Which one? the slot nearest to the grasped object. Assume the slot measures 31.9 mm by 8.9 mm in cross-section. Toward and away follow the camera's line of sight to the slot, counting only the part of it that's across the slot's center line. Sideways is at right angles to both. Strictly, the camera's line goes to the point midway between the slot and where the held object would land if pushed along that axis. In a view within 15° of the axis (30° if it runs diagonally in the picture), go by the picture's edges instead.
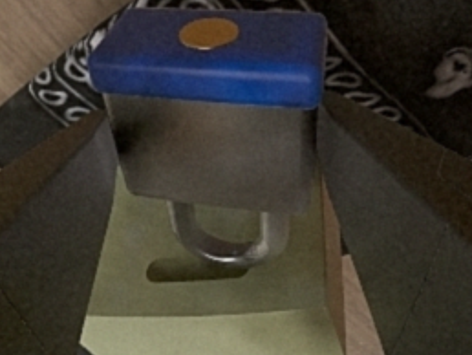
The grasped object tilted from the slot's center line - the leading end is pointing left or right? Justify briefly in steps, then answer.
Leading end at (231, 262)
50 mm back along its center line: (217, 121)
If it were straight, that would be at (162, 130)
The difference has a component of 52.0 px right
At about 4.87 px/mm, that's 52.0 / 4.87 = 10.7 mm
Its tail end leans asin(10.7 / 50) = 12° that way, so its leading end points left
Answer: Left
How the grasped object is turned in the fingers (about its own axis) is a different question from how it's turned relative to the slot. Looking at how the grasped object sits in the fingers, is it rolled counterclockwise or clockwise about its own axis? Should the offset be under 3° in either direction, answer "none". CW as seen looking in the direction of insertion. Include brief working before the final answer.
Across its leading end, its midline runs from (208, 259) to (255, 265)
Square in the fingers, that would run from (207, 264) to (255, 260)
So it's rolled about 15° clockwise
Answer: Clockwise
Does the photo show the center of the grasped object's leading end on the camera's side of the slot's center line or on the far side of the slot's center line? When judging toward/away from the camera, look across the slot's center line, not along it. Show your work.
Leading end at (231, 262), slot at (196, 268)
Gap along the axis ≈ 5.7 mm
Pushed straight in, it lands at (237, 272)
Its miss has a component of 24.0 px towards the camera
Scale that way ≈ 2.76 px/mm
Offset = 24.0 / 2.76 = 8.7 mm
Answer: Camera's side
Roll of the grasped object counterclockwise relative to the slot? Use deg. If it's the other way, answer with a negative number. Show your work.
Across its leading end, its midline runs from (208, 259) to (255, 265)
Matched to the slot, that would run from (208, 261) to (255, 263)
So it's rolled about 7° clockwise
Answer: -7
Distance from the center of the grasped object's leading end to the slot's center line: 12.6 mm
